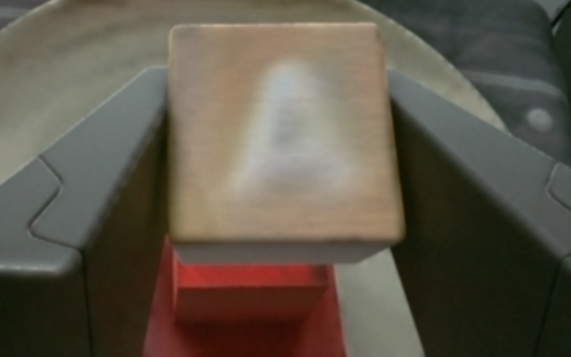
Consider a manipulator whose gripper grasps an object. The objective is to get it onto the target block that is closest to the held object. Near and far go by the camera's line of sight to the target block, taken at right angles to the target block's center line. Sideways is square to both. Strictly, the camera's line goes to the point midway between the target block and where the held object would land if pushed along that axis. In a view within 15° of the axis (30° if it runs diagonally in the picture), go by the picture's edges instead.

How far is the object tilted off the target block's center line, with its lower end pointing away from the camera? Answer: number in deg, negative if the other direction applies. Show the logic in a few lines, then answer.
If it were straight, the object would be seen about 26° from end-on
It's seen about 13° from end-on
Its top leans 26 - 13 = 13° nearer to the camera, so its lower end points further from the camera
So: 13
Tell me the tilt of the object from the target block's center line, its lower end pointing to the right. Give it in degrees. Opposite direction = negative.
0
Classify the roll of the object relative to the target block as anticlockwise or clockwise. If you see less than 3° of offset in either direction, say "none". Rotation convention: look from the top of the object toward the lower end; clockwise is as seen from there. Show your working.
Across its lower end, its midline runs from (177, 173) to (353, 172)
Matched to the target block, that would run from (177, 175) to (353, 170)
So it's rolled about 1° clockwise
So: none
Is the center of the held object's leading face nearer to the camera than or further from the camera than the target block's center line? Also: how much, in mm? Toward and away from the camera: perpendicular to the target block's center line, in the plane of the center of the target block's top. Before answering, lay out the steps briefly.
Lower end at (265, 172), target block at (248, 211)
Gap along the axis ≈ 30.8 mm
Pushed straight on, it lands at (243, 236)
Its miss has a component of 25.2 px nearer to the camera
Scale that way ≈ 4.71 px/mm
Offset = 25.2 / 4.71 = 5.4 mm
So: Nearer, 5.4 mm
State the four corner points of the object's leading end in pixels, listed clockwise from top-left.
(178, 90), (345, 88), (362, 265), (177, 265)
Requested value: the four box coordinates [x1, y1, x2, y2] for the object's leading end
[177, 88, 362, 265]
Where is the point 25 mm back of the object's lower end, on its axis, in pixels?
(278, 132)
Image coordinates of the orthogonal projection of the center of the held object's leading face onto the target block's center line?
(270, 144)
